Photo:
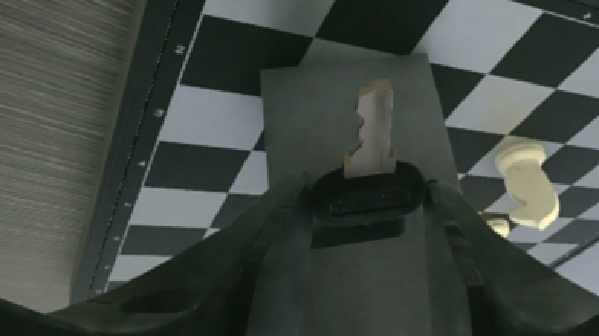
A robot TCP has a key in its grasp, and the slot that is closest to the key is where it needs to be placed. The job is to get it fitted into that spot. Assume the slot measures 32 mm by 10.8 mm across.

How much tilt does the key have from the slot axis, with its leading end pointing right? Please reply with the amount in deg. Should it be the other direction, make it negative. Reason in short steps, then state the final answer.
Leading end at (368, 215)
50 mm back along its center line: (369, 124)
If it were straight, that would be at (367, 99)
The difference has a component of 0.8 px right
At about 5.48 px/mm, that's 0.8 / 5.48 = 0.1 mm
Its rear end leans asin(0.1 / 50) = 0° that way
Answer: 0
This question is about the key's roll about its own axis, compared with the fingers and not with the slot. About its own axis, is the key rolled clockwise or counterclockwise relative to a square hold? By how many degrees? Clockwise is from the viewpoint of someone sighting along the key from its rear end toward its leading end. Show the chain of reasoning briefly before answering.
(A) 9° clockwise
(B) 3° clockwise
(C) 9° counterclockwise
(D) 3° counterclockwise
Across its leading end, its midline runs from (335, 220) to (400, 211)
Square in the fingers, that would run from (335, 215) to (401, 216)
So it's rolled about 9° counterclockwise
Answer: C
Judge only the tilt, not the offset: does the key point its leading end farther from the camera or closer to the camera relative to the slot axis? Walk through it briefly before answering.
If it were straight, the key would be seen about 25° from end-on
It's seen about 19° from end-on
Its rear end leans 25 - 19 = 6° closer to the camera, so its leading end points farther from the camera
Answer: farther
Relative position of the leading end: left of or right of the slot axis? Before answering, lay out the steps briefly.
Leading end at (368, 215), slot at (352, 226)
Gap along the axis ≈ 26.9 mm
Pushed straight in, it lands at (368, 255)
Its miss has a component of 14.8 px right
Scale that way ≈ 3.43 px/mm
Offset = 14.8 / 3.43 = 4.3 mm
Answer: right
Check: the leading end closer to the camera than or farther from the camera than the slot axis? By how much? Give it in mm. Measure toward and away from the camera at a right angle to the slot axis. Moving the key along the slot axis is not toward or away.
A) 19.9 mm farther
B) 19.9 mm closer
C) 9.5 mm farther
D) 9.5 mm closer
D
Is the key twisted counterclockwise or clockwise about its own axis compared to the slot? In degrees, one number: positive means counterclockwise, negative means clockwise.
0
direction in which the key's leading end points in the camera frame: [-0.08, 0.43, 0.90]
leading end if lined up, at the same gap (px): (350, 183)
